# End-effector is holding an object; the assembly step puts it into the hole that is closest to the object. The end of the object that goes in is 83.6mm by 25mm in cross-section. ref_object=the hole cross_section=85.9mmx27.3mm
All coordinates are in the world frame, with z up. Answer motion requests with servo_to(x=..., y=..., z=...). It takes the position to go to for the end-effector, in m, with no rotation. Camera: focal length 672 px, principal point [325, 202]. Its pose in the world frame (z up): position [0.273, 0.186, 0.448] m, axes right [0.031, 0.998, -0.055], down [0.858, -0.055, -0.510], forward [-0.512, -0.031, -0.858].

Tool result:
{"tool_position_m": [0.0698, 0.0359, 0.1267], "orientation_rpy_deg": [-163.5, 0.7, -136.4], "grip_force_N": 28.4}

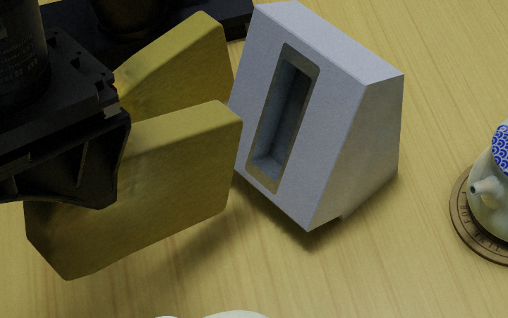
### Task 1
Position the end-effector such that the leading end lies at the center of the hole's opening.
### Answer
servo_to(x=0.0524, y=0.0756, z=0.1382)

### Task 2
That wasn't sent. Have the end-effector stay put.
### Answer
servo_to(x=0.0698, y=0.0359, z=0.1267)
